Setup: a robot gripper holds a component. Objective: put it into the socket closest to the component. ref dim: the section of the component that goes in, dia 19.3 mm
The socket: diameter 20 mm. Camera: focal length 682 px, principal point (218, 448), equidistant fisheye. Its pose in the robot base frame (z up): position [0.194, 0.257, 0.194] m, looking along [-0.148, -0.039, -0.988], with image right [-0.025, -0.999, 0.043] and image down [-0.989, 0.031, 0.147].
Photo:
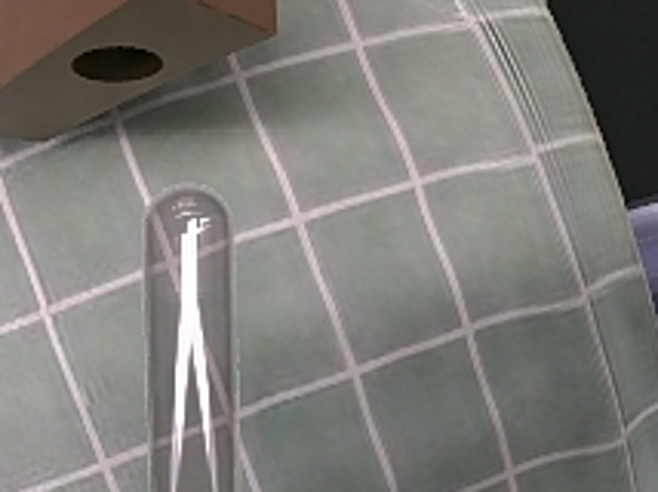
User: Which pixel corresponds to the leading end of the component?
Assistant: (187, 184)
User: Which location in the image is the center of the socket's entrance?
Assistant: (117, 65)
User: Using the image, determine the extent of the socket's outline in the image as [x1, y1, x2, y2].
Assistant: [71, 46, 163, 82]
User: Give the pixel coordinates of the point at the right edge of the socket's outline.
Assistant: (163, 64)
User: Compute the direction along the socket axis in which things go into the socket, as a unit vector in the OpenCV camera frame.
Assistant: [-0.03, -0.99, -0.15]
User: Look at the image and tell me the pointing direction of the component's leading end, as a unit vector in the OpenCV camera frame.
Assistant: [-0.02, -0.99, -0.15]
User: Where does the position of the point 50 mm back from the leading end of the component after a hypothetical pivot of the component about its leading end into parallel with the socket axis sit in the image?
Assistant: (193, 420)
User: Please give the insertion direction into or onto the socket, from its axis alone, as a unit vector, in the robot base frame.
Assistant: [1.00, 0.00, 0.00]
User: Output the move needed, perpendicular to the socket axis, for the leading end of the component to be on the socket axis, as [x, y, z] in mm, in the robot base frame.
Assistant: [0.0, 14.6, 0.3]
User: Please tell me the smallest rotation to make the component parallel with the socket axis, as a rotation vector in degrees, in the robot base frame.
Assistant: [0, 0, 0]
